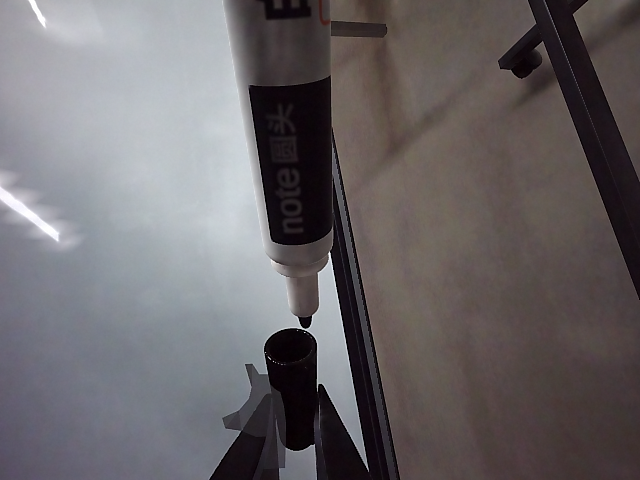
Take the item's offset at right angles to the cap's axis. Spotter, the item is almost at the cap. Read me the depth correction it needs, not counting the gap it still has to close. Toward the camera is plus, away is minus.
-2 mm
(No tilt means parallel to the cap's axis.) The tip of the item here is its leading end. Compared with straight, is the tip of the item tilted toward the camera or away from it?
The tip is tilted 9° away from the camera.
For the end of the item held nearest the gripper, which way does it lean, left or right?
left
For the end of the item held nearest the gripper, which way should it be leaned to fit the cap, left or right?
right
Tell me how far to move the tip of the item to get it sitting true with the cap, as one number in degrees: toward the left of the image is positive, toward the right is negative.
2°
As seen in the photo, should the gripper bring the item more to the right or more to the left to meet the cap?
It should bring it more to the left.
